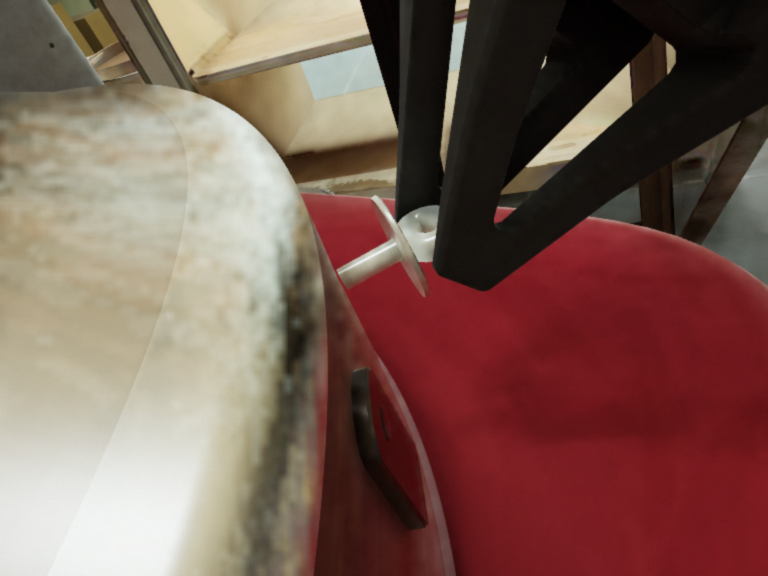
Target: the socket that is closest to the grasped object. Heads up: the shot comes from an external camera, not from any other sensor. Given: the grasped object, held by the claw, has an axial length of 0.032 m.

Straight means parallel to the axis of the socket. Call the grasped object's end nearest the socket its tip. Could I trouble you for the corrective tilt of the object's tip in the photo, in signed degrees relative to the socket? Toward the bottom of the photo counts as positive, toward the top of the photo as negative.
-5°
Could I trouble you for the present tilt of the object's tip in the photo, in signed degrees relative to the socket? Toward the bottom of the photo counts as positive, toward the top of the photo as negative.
+5°
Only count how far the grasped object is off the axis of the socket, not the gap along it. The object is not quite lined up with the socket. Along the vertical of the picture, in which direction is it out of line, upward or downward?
Upward
